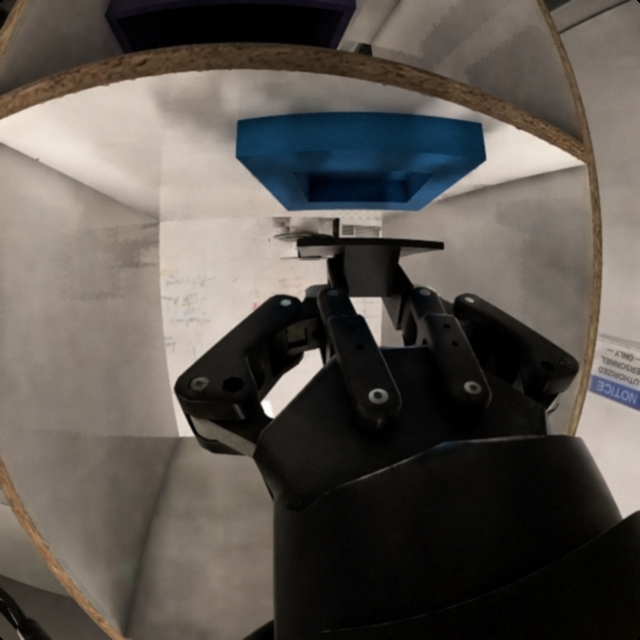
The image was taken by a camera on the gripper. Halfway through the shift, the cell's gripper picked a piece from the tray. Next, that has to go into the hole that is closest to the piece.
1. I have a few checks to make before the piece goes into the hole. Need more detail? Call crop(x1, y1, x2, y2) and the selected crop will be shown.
crop(160, 0, 460, 300)
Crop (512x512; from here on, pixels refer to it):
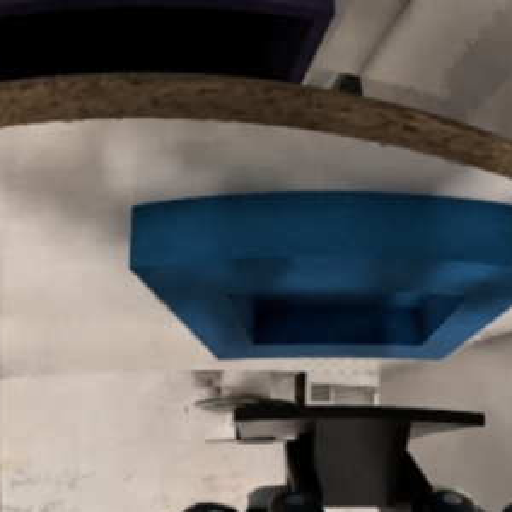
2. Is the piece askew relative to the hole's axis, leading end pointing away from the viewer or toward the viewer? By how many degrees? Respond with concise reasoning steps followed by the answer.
If it were straight, the piece would be seen about 85° from end-on
It's seen about 84° from end-on
Its tail end leans 85 - 84 = 1° toward the viewer, so its leading end points away from the viewer
Answer: 1° away
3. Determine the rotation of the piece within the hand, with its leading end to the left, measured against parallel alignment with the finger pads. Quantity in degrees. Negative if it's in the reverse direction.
0
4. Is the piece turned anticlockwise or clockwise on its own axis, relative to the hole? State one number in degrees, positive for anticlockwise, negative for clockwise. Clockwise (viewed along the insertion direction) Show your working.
Across its leading end, its midline runs from [237, 416] to [442, 420]
Matched to the hole, that would run from [238, 418] to [445, 419]
So it's rolled about 6° clockwise
Answer: -6
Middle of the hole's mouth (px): [342, 322]
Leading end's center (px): [343, 416]
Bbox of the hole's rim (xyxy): [226, 293, 469, 346]
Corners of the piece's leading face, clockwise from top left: [233, 402], [485, 409], [412, 427], [240, 426]
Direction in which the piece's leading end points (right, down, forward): [-0.01, -0.99, -0.14]
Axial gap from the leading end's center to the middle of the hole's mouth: 33.2 mm
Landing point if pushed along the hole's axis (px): [341, 315]
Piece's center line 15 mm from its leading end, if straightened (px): [343, 464]
